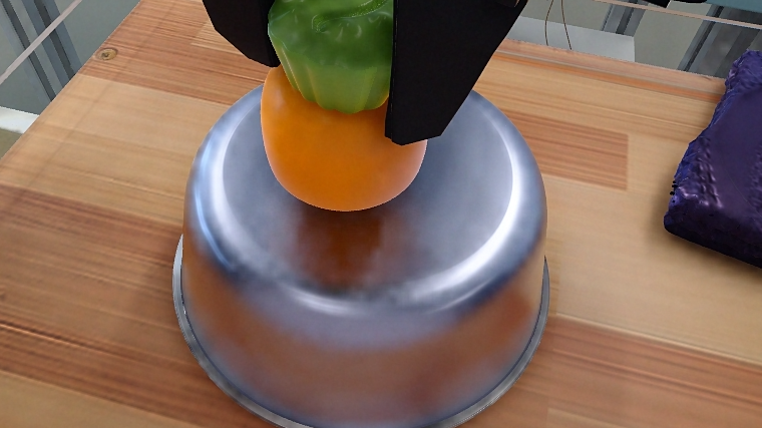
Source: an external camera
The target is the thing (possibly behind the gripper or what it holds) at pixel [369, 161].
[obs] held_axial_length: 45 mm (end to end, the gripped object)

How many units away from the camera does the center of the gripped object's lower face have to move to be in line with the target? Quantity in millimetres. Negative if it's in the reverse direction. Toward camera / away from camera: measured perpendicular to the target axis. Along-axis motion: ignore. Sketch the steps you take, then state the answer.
Bottom at [345, 148], target at [369, 161]
Gap along the axis ≈ 13.4 mm
Pushed straight on, it lands at [344, 184]
Its miss has a component of 24.2 px toward the camera
Scale that way ≈ 2.87 px/mm
Offset = 24.2 / 2.87 = 8.4 mm
Answer: 8.4
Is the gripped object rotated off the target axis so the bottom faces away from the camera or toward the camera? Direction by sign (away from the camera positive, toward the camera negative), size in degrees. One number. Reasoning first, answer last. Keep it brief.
If it were straight, the gripped object would be seen about 44° from end-on
It's seen about 39° from end-on
Its top leans 44 - 39 = 5° toward the camera, so its bottom points away from the camera
Answer: 5
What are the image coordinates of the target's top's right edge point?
[529, 166]
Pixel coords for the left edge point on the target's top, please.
[206, 155]
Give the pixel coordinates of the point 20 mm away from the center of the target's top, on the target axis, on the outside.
[372, 104]
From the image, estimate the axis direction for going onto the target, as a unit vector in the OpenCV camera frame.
[-0.05, 0.61, 0.79]
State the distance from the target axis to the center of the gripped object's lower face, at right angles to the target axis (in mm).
10.5 mm
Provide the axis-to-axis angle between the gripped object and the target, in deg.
5°
